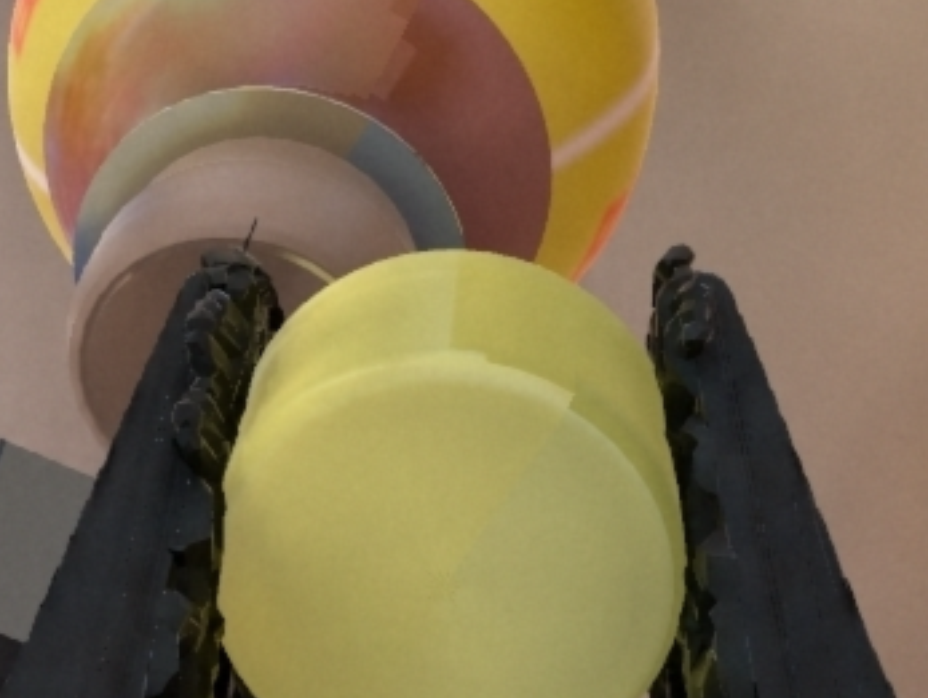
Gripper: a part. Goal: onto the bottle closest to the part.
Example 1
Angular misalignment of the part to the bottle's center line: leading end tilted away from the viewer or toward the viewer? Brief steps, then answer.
Leading end at x=456, y=452
10 mm back along its center line: x=449, y=526
If it were straight, that would be at x=446, y=542
The difference has a component of 15.5 px toward the viewer
At about 12.85 px/mm, that's 15.5 / 12.85 = 1.2 mm
Its back end leans asin(1.2 / 10) = 7° that way, so its leading end points away from the viewer
=> away

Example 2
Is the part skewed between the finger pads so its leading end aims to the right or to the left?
right
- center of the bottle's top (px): x=234, y=378
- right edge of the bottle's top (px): x=400, y=413
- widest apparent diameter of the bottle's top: 339 px
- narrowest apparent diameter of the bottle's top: 286 px
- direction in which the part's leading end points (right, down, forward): [0.03, -0.24, 0.97]
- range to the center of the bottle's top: 13.2 cm
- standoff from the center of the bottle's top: 7.1 mm
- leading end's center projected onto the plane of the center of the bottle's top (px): x=462, y=395
